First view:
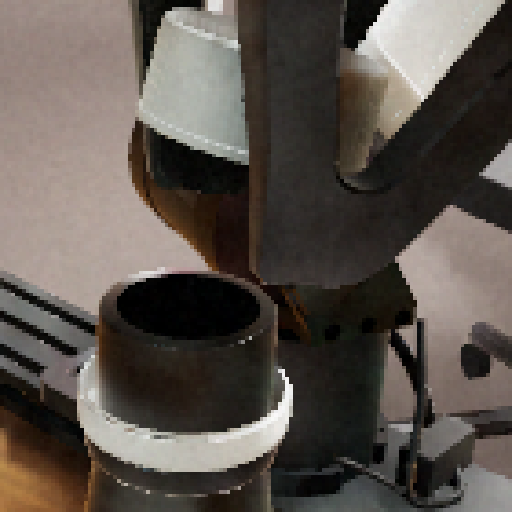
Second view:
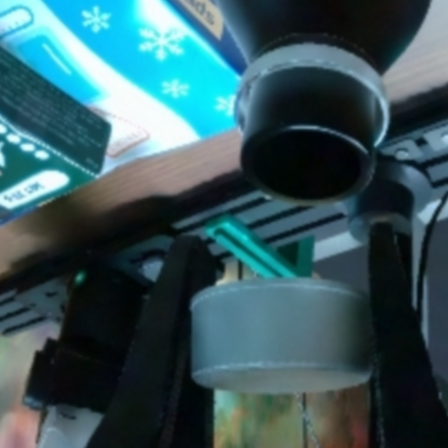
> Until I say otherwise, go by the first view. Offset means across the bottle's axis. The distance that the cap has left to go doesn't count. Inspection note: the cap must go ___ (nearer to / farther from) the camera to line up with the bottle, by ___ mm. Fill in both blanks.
Farther from, 1.0 mm
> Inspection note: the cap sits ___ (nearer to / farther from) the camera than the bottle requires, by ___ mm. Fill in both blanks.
Nearer to, 1.0 mm
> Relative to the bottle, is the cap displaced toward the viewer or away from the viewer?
Toward the viewer
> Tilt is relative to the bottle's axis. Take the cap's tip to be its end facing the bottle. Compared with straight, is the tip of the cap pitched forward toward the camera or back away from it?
The tip is pitched forward toward the camera.
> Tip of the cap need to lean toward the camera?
No
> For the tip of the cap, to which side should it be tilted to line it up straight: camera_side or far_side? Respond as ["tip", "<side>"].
["tip", "far_side"]
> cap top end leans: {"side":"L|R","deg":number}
{"side":"R","deg":11.8}
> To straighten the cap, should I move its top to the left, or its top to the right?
Top to the left
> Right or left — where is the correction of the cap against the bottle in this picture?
Left
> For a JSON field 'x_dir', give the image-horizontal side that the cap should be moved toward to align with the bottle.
left
